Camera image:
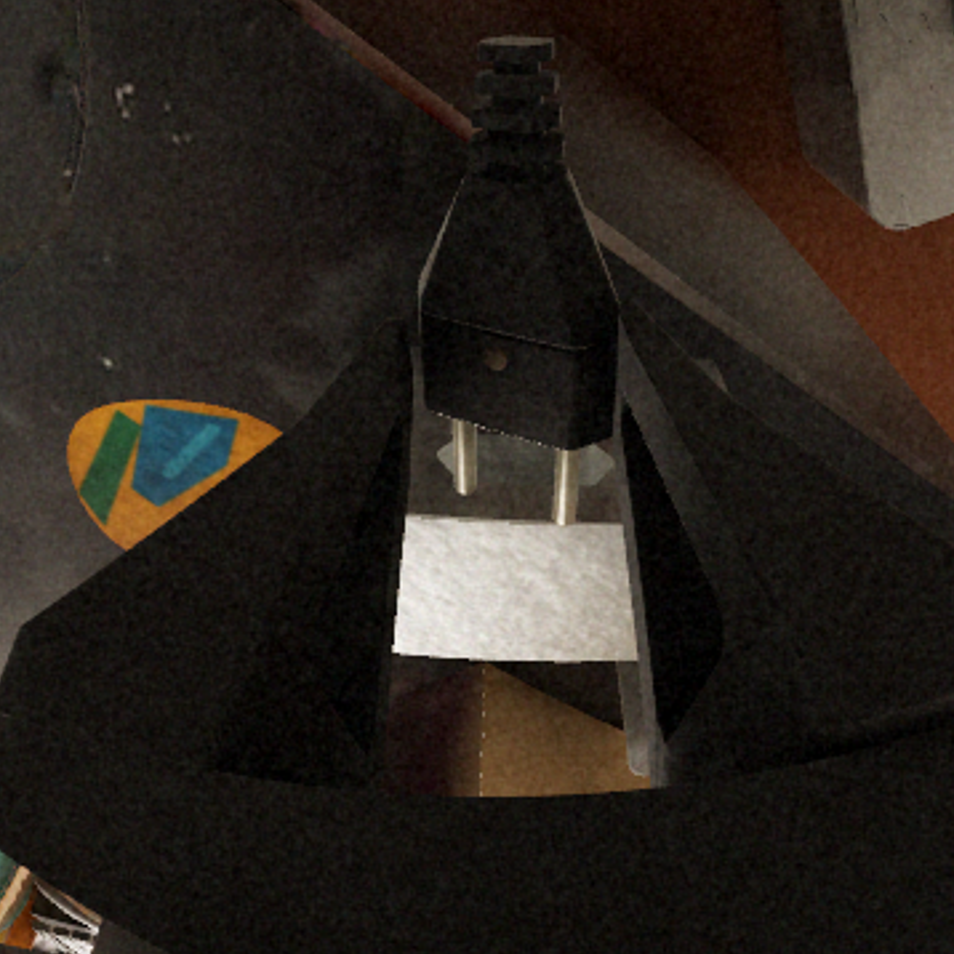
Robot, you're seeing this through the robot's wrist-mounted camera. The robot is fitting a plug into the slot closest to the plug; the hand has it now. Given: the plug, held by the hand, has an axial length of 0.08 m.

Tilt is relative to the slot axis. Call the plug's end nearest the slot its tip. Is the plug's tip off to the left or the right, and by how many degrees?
The right, 4°
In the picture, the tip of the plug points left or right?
right
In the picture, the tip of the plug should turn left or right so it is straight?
left
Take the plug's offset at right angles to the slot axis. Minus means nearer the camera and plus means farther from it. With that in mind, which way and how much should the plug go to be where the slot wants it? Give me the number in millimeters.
+18.2 mm
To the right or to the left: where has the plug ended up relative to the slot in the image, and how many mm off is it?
To the left, 1.2 mm
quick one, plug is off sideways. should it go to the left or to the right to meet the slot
to the right
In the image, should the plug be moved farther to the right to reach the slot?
Yes
